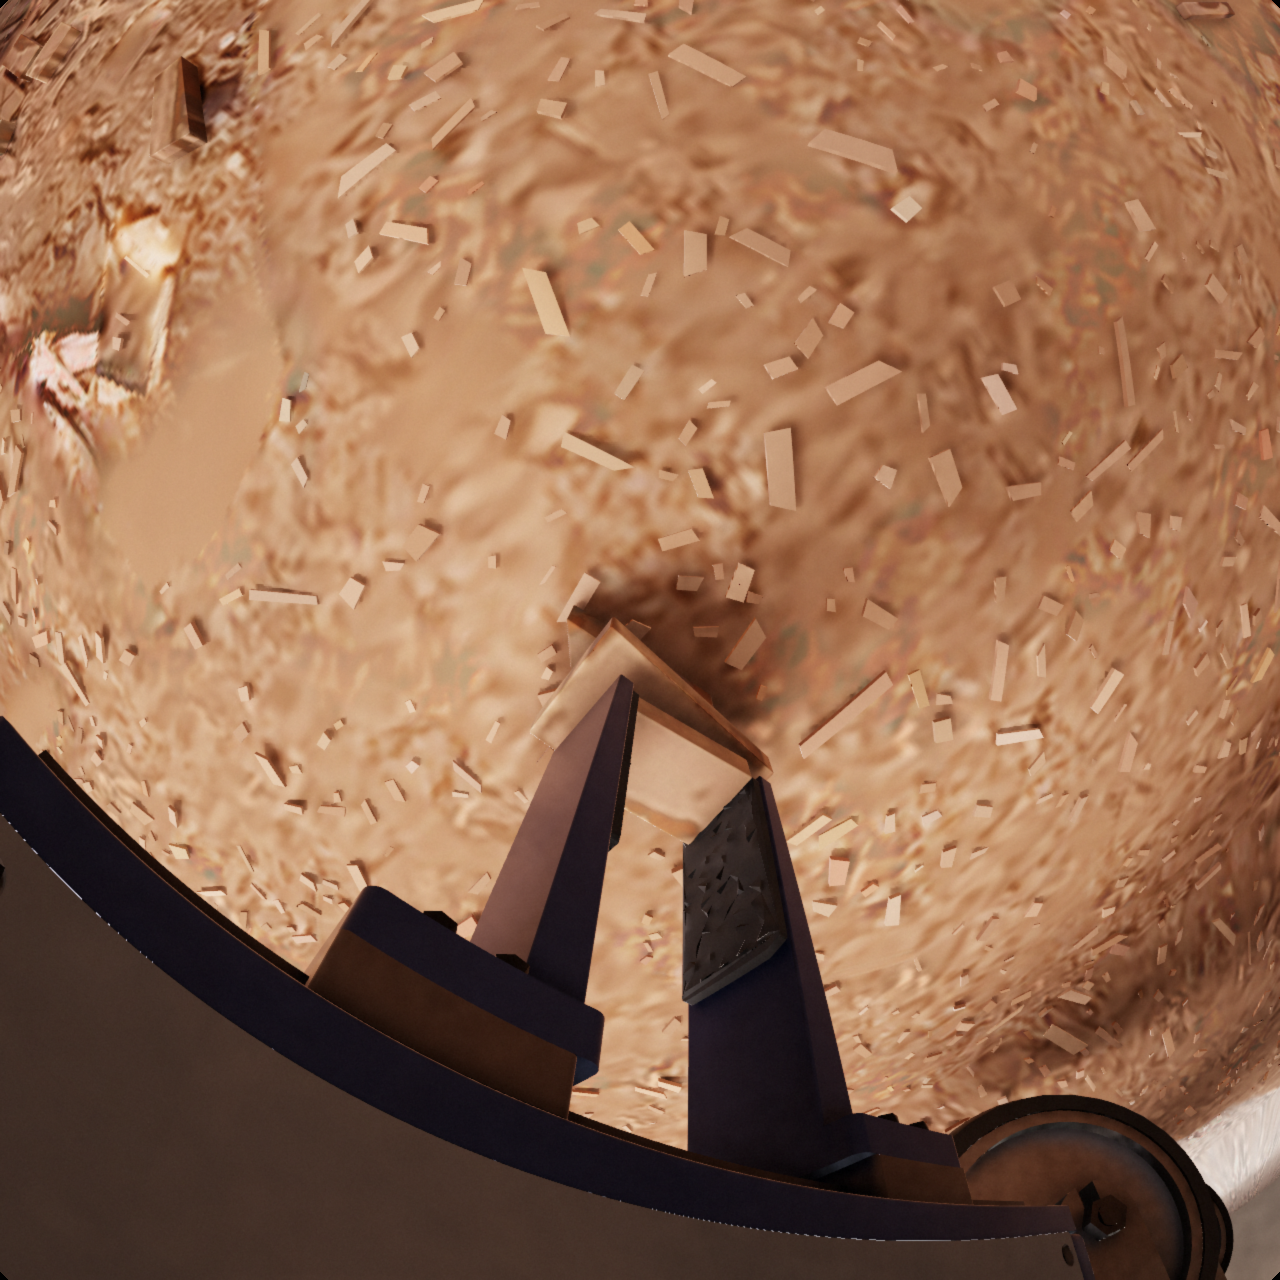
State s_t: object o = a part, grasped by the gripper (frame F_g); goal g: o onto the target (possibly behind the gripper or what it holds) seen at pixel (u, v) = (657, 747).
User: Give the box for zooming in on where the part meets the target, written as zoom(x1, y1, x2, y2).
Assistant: zoom(380, 410, 870, 900)
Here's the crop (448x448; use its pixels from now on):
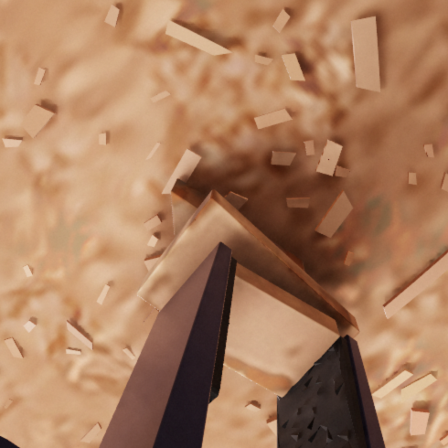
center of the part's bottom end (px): x=258, y=322
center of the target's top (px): x=253, y=308
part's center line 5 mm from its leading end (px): x=258, y=331
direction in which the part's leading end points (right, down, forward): [0.01, -0.30, 0.95]
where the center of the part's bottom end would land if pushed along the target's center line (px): x=258, y=316
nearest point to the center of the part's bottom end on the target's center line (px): x=254, y=313
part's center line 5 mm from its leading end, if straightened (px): x=258, y=331
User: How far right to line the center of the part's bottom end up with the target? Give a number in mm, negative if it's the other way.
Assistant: -1.1
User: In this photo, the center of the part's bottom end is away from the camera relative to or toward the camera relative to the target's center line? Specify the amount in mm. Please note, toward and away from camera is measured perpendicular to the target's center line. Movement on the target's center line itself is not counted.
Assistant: 2.6 mm away
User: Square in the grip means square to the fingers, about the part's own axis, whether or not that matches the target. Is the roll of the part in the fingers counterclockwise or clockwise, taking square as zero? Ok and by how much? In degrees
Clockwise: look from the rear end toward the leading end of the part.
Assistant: 4° counterclockwise
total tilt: 0°
